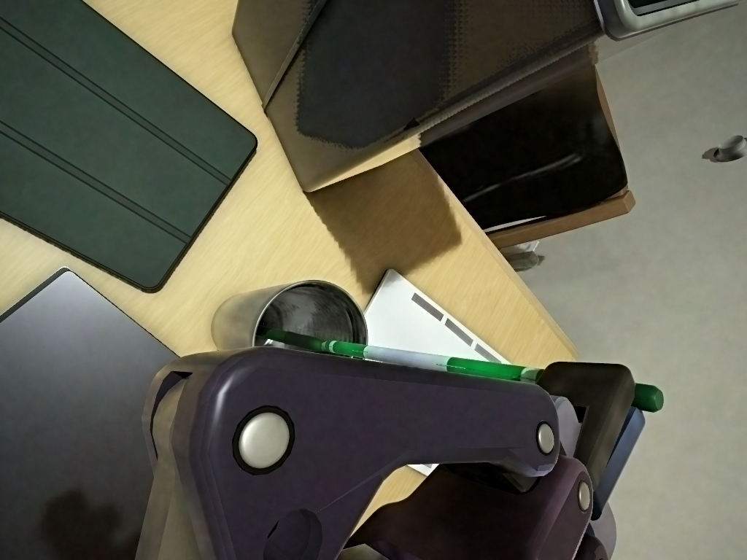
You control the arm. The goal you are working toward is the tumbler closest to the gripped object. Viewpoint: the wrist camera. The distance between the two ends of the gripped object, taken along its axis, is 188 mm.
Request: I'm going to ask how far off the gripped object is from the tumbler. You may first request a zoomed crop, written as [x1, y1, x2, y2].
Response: [160, 230, 420, 490]
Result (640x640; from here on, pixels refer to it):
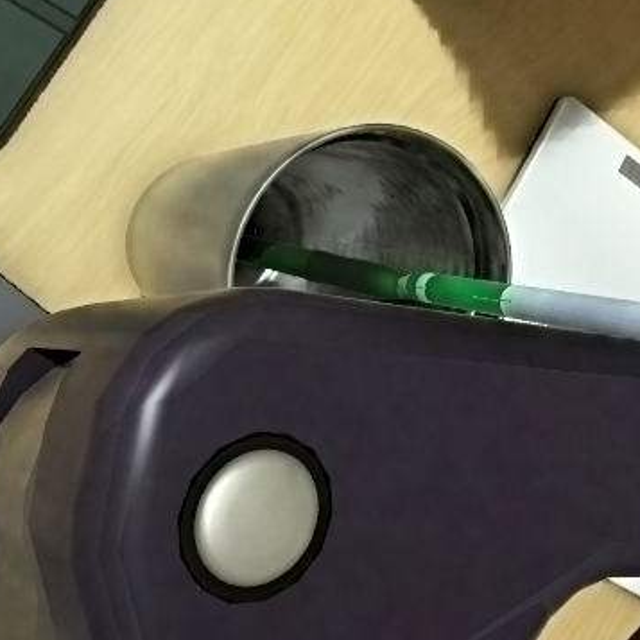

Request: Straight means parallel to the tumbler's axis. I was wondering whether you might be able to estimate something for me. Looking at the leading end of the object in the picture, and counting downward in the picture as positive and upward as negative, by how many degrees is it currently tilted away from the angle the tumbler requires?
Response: +2°

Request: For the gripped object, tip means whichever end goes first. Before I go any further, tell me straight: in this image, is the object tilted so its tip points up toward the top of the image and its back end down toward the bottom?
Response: No

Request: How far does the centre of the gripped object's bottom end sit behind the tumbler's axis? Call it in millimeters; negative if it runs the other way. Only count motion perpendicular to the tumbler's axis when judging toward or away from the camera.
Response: 4

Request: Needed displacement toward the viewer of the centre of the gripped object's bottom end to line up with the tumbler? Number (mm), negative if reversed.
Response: 4

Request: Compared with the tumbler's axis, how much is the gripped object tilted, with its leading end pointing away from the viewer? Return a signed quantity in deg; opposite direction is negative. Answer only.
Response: -2
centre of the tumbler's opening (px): [381, 276]
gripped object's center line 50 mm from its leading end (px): [498, 299]
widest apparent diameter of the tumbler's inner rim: 299 px
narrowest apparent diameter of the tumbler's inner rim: 268 px
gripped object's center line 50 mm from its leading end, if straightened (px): [488, 304]
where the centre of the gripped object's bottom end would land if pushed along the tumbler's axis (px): [394, 281]
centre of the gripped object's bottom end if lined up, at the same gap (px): [384, 276]
